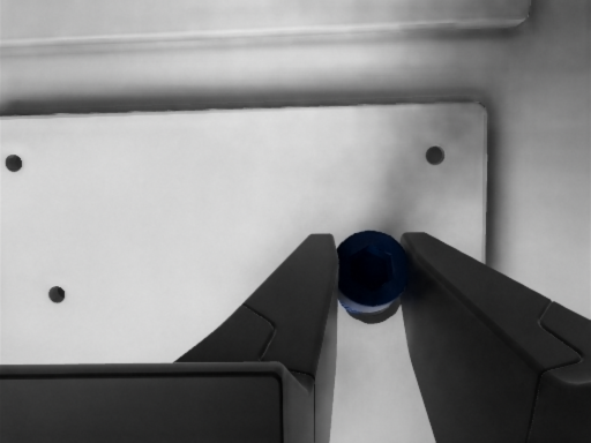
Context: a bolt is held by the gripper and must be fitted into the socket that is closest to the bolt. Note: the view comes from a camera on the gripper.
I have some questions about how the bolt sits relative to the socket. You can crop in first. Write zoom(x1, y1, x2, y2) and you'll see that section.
zoom(250, 230, 450, 430)
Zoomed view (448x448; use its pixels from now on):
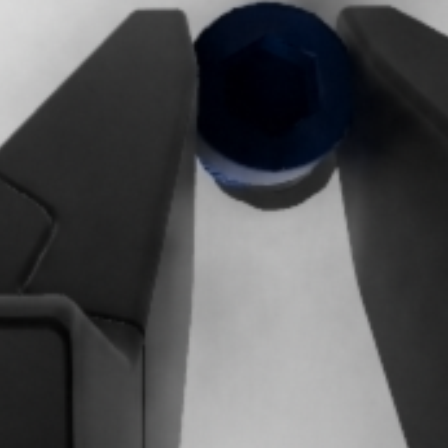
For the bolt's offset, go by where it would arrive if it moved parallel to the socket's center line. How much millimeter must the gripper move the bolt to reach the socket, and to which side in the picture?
3 mm to the right
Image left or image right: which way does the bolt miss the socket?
Image left
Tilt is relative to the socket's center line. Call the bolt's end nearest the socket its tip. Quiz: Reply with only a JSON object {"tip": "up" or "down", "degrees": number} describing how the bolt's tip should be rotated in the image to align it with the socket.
{"tip": "up", "degrees": 22}
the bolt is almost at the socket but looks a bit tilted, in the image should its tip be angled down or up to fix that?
its tip should be angled up.
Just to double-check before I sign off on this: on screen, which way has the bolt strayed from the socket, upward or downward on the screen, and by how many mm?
Upward, 1 mm
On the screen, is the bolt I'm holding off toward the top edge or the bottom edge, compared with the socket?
top
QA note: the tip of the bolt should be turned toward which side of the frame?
Right
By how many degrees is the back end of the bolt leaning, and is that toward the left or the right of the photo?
5°, toward the right.
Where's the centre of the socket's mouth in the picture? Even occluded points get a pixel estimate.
(270, 147)
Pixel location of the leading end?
(237, 141)
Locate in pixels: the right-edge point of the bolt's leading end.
(282, 143)
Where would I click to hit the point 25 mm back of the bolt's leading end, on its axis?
(266, 92)
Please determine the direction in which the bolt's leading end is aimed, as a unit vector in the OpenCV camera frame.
[0.01, 0.26, 0.97]
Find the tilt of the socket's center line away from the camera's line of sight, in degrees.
14°
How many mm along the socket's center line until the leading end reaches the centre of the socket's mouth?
Hard to tell when looking along the axis: about 0 to 9 mm. A look from the side would settle it.
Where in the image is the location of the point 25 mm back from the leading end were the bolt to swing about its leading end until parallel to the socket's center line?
(232, 221)
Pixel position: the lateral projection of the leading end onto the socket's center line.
(270, 157)
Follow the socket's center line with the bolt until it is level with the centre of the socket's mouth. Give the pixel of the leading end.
(237, 132)
